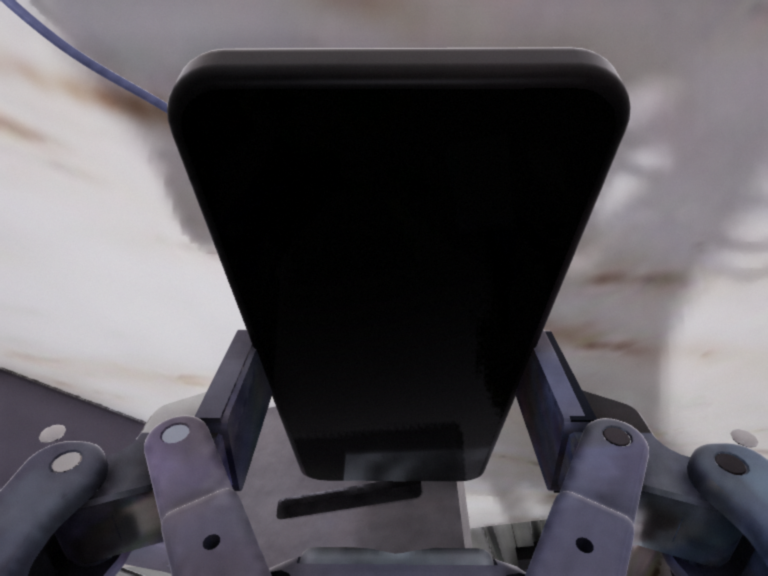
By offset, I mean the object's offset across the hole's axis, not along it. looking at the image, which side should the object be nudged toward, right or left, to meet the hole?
left
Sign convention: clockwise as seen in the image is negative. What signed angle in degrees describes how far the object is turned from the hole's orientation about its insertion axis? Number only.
-2
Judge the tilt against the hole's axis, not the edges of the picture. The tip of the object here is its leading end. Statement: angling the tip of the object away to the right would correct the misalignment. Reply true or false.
true
